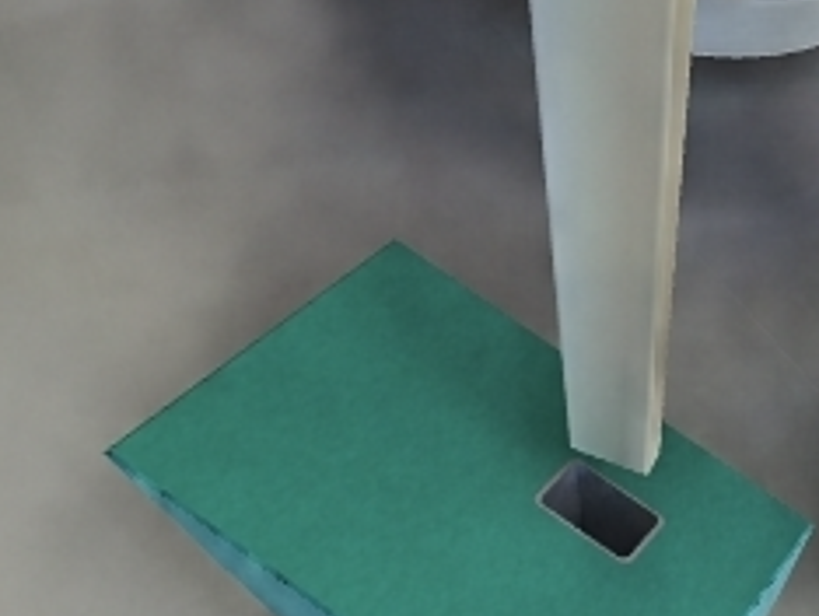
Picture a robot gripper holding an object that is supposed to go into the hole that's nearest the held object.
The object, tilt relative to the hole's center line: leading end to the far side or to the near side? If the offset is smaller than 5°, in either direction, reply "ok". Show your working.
If it were straight, the object would be seen about 28° from end-on
It's seen about 30° from end-on
Its tail end leans 30 - 28 = 2° to the far side, so its leading end points to the near side
=> ok

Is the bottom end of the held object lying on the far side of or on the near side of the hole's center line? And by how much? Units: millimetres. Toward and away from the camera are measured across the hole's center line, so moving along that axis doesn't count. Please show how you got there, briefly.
Leading end at (614, 448), hole at (600, 510)
Gap along the axis ≈ 6.9 mm
Pushed straight in, it lands at (614, 482)
Its miss has a component of 27.4 px to the far side
Scale that way ≈ 9.67 px/mm
Offset = 27.4 / 9.67 = 2.8 mm
=> 2.8 mm to the far side

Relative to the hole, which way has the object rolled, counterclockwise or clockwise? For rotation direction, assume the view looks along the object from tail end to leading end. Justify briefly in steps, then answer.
Across its leading end, its midline runs from (575, 433) to (654, 463)
Matched to the hole, that would run from (581, 425) to (648, 471)
So it's rolled about 15° counterclockwise
=> counterclockwise

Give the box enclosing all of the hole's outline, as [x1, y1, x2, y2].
[537, 460, 661, 561]

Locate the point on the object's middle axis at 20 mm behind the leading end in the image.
(616, 303)

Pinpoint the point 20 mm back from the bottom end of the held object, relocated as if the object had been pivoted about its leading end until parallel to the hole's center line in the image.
(617, 310)
